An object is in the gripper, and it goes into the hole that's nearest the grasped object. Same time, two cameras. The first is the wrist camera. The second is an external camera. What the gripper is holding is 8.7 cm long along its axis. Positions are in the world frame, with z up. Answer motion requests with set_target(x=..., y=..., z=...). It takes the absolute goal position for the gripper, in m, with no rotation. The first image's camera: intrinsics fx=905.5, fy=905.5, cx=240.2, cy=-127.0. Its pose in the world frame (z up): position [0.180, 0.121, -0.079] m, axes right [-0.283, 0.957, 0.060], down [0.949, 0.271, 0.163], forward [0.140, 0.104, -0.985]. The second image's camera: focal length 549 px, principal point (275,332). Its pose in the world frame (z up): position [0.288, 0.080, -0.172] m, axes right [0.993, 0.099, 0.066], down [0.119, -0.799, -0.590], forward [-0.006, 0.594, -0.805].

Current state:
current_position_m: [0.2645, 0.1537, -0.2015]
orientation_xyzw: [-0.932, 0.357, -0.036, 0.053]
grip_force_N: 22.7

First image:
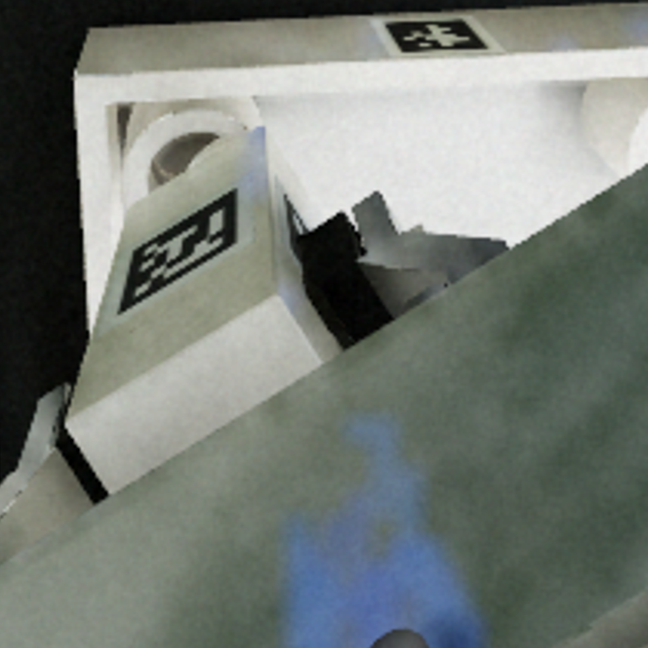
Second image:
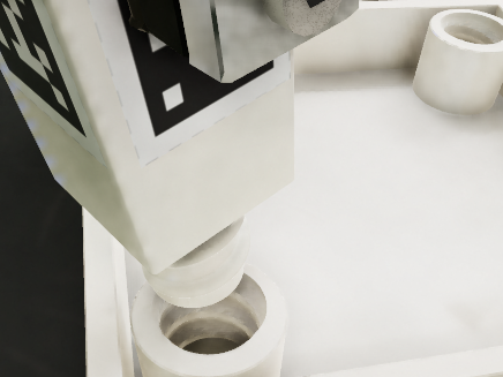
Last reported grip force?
22.7 N
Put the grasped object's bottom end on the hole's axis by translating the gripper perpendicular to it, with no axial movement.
set_target(x=0.2684, y=0.1468, z=-0.2015)
